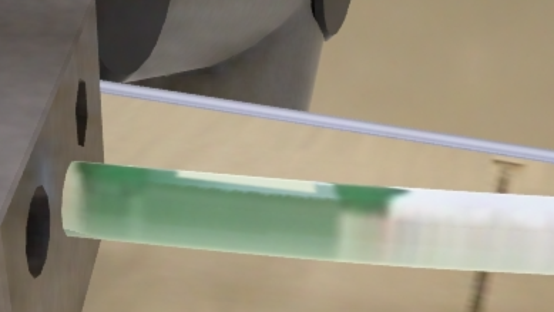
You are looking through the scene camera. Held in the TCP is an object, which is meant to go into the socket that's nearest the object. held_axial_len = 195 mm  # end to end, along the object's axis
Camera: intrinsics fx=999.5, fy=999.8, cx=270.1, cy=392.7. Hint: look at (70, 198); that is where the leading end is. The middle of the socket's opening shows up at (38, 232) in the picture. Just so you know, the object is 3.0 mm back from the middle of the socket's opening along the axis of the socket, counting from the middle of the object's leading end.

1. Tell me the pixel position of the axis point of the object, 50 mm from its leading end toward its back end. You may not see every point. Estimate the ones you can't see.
(474, 232)
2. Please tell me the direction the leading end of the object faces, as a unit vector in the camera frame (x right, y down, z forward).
[-1.00, -0.08, -0.03]
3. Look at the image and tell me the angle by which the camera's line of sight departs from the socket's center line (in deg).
78 deg
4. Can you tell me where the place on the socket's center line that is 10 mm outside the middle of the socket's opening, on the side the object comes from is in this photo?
(122, 237)
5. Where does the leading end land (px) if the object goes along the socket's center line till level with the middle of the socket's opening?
(45, 196)
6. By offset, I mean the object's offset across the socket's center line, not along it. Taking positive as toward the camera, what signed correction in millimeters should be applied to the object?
+4 mm
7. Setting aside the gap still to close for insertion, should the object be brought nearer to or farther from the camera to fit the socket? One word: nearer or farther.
nearer
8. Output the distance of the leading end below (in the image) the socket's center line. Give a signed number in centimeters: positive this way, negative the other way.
-0.4
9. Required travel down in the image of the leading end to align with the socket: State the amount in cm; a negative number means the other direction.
0.4
